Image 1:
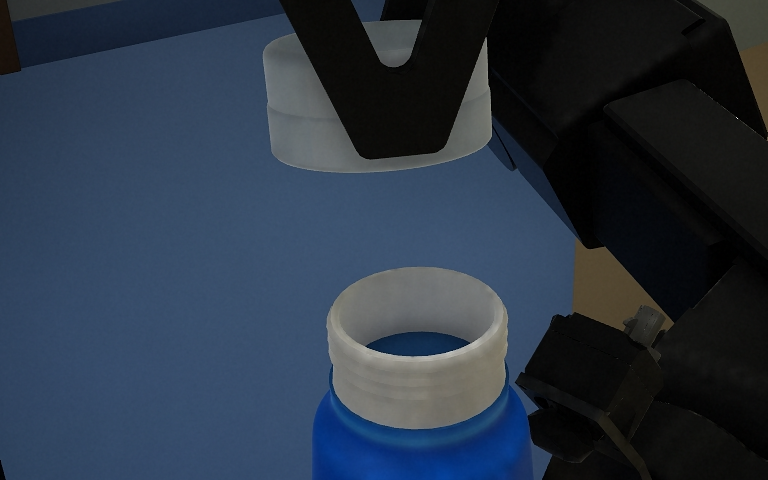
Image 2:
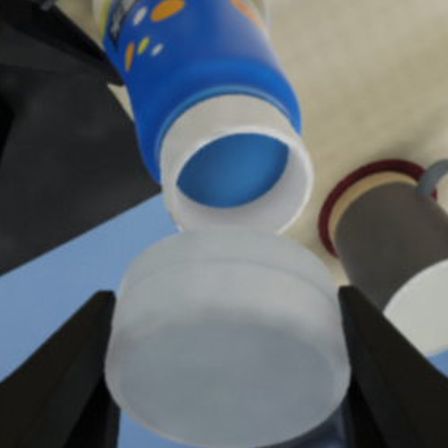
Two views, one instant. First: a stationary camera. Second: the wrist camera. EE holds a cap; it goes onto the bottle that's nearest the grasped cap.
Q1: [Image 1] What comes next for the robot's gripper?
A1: Swing the cap's back end 10° toward the viewer, pivoting on its leading end. Move the cap 5.4 mm to the right and 8.3 mm toward the viewer. Then push it straight on.
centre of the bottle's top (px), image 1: [416, 310]
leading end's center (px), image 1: [381, 143]
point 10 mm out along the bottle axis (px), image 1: [415, 266]
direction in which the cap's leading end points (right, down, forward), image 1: [0.07, 0.94, 0.32]
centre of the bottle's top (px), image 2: [241, 191]
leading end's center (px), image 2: [228, 308]
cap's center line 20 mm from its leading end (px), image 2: [227, 391]
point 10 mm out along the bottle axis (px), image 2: [249, 216]
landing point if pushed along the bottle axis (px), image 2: [203, 211]
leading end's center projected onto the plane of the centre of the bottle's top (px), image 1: [388, 289]
